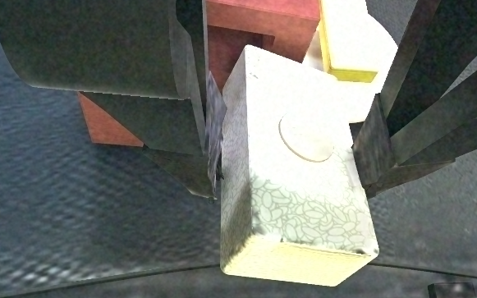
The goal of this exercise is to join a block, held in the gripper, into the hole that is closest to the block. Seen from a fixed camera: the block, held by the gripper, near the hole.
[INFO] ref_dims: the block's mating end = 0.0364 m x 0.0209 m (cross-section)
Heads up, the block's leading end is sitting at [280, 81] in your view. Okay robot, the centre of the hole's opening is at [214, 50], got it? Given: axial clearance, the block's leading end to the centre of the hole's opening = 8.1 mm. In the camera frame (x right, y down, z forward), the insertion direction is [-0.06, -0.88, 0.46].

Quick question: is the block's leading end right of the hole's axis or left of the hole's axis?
Right

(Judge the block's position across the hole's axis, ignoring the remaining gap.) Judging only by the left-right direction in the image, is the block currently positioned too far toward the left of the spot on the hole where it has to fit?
No

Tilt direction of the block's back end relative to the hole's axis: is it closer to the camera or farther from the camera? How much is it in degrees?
Closer, 10 degrees

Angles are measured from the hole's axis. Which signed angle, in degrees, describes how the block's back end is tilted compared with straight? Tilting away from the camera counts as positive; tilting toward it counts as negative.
-10°

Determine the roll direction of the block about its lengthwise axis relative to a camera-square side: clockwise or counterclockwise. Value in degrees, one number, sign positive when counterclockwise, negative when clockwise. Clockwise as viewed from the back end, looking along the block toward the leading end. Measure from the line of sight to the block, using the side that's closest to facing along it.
-33

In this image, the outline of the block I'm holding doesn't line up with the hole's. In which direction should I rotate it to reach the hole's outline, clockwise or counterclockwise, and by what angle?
Counterclockwise, 14°.

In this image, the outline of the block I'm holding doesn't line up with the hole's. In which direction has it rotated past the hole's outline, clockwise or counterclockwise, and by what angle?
Clockwise, 14°.

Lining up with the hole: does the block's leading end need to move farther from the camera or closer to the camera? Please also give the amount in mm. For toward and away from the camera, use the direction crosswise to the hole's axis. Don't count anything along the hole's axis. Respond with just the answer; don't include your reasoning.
Closer, 5.9 mm

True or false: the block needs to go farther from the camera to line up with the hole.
False

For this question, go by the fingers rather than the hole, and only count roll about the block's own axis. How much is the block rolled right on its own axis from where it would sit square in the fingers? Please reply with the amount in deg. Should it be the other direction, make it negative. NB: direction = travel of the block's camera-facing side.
+17

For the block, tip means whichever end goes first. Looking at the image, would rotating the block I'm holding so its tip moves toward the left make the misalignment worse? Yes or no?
Yes
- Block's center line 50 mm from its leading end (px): [296, 199]
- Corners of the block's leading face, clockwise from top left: [245, 42], [337, 76], [309, 113], [222, 86]
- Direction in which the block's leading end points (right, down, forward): [-0.13, -0.78, 0.61]
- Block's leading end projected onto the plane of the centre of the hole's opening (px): [279, 63]
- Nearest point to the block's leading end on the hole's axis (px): [213, 68]
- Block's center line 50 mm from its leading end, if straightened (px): [285, 213]
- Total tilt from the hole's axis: 11 degrees
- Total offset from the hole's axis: 23.7 mm
